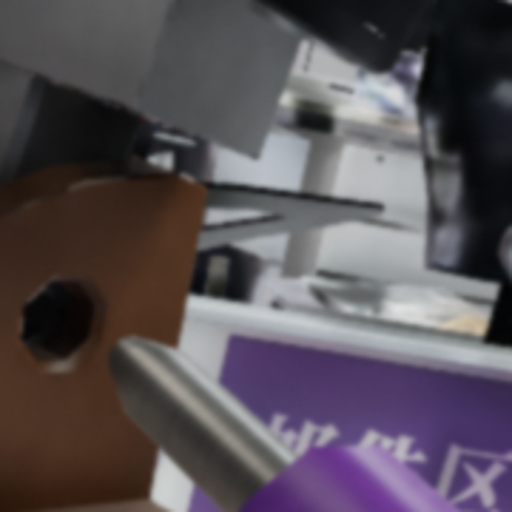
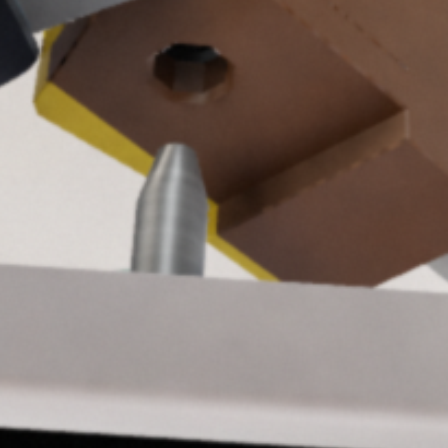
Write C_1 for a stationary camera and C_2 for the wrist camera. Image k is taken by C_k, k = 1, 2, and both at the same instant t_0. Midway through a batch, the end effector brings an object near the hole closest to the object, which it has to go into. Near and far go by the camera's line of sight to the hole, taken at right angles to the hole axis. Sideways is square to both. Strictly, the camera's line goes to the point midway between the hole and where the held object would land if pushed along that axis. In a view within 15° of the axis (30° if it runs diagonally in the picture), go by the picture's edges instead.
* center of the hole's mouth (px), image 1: (62, 323)
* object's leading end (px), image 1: (126, 355)
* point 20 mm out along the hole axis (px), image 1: (203, 398)
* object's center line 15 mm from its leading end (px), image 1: (213, 438)
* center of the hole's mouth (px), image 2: (189, 73)
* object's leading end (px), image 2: (177, 150)
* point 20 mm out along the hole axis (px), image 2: (178, 232)
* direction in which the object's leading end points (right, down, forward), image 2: [0.05, -0.83, 0.55]
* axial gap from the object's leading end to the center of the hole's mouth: 0.0101 m
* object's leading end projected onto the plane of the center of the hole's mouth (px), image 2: (182, 73)
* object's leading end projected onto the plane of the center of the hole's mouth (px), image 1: (58, 319)

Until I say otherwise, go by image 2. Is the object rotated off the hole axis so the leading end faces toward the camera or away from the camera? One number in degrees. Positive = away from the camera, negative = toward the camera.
-10.7

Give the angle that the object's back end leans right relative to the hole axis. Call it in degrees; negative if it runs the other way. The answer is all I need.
-0.6

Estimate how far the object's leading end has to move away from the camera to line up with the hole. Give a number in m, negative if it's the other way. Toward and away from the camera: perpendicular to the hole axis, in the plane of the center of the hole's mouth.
-0.0001

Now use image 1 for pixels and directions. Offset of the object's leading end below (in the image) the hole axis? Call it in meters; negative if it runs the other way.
-0.0002

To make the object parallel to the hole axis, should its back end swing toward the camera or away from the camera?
away
